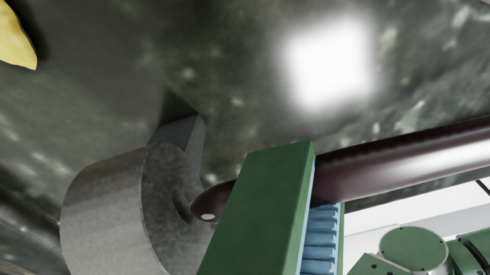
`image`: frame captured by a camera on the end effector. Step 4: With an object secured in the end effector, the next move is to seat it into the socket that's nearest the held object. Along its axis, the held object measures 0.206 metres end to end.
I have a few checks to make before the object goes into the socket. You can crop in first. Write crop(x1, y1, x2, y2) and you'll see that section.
crop(130, 140, 240, 250)
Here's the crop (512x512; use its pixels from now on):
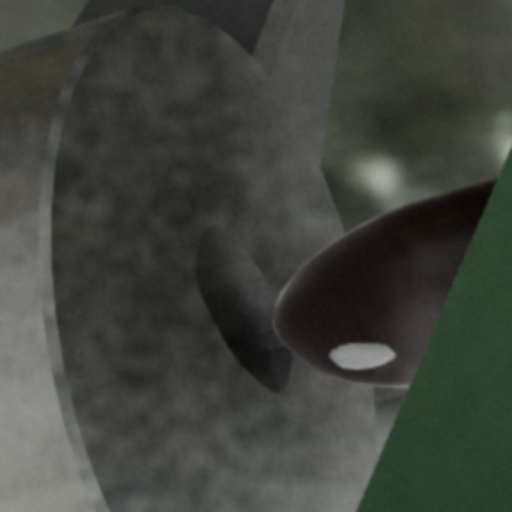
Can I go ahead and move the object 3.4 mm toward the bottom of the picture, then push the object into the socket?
No. That move goes the wrong way. Tilt the object's rear end 20° further from the camera, pivoting on its leading end. Shift the object 3.4 mm toward the top of the picture. Then guide it straight in.
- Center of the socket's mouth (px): (246,309)
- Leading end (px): (296,334)
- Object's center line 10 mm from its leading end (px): (378,314)
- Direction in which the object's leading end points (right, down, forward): [-0.82, 0.32, 0.48]
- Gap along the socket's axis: 4.5 mm
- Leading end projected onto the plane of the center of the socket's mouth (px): (252,346)
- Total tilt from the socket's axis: 20°
